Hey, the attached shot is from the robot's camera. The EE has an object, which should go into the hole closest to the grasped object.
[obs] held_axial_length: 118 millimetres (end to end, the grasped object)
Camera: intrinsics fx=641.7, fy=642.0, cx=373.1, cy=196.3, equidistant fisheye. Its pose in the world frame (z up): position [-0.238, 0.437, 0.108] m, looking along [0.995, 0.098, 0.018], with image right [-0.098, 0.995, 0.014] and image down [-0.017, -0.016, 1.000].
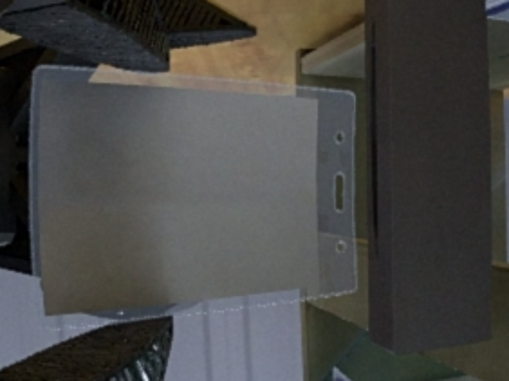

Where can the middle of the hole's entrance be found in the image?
[373, 139]

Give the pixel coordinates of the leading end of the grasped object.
[355, 192]

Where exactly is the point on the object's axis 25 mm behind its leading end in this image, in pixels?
[299, 193]

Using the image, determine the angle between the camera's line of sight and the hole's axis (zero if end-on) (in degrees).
64

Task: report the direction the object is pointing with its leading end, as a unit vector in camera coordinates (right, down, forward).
[0.75, -0.02, 0.66]

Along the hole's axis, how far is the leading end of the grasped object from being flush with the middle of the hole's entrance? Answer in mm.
9 mm

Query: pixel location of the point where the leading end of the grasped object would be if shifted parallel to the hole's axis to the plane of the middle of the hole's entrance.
[376, 191]

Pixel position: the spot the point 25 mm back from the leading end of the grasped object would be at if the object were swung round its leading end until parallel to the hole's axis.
[291, 193]

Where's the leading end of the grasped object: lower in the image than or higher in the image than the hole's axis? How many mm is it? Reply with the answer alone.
20 mm lower

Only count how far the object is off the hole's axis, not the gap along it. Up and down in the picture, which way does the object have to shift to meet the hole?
Up

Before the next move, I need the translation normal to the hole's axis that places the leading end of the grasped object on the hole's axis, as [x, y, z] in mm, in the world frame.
[1.6, -0.6, -19.8]

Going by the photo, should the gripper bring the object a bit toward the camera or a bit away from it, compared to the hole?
A bit away from the camera, 2 mm.

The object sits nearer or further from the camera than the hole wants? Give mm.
Nearer, 2 mm.

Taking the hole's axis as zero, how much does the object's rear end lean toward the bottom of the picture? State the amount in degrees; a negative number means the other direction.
-1

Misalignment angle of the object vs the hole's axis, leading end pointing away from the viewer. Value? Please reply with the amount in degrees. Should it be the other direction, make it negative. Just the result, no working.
16

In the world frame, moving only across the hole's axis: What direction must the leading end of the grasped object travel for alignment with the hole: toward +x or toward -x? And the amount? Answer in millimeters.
2 mm +x

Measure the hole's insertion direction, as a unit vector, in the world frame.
[0.34, 0.94, 0.00]
